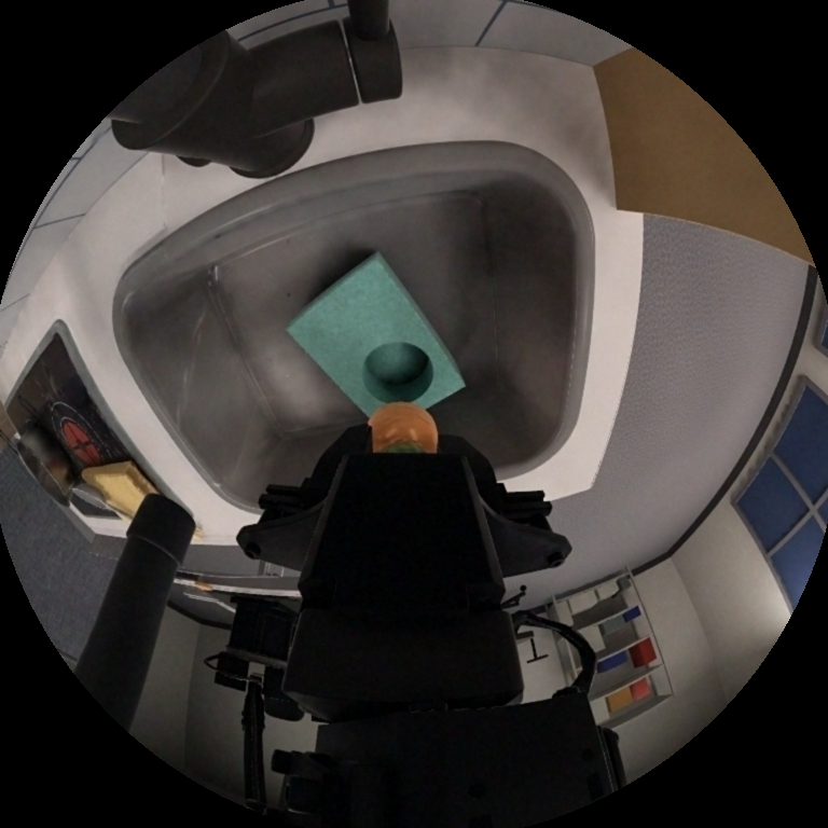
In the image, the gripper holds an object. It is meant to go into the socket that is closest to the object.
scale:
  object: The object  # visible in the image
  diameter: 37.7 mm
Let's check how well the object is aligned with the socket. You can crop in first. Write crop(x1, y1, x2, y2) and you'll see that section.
crop(300, 300, 480, 480)
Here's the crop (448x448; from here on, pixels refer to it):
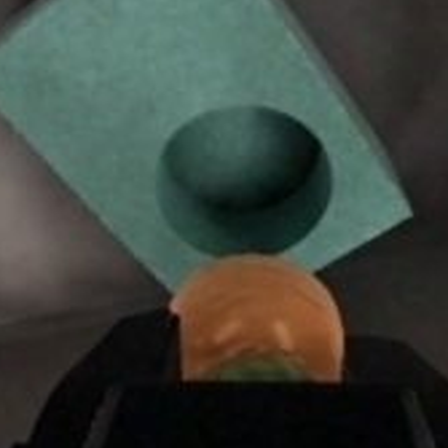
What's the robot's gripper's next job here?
Swing the object's rear end 9° away from the viewer, pivoting on its leading end. Shift the object 22 mm toward the viewer. Then guide it straight in.
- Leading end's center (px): [252, 330]
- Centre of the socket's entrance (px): [243, 186]
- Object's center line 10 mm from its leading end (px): [254, 355]
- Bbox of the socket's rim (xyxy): [154, 105, 332, 260]
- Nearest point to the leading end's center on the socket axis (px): [247, 246]
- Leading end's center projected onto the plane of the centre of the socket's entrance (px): [247, 264]
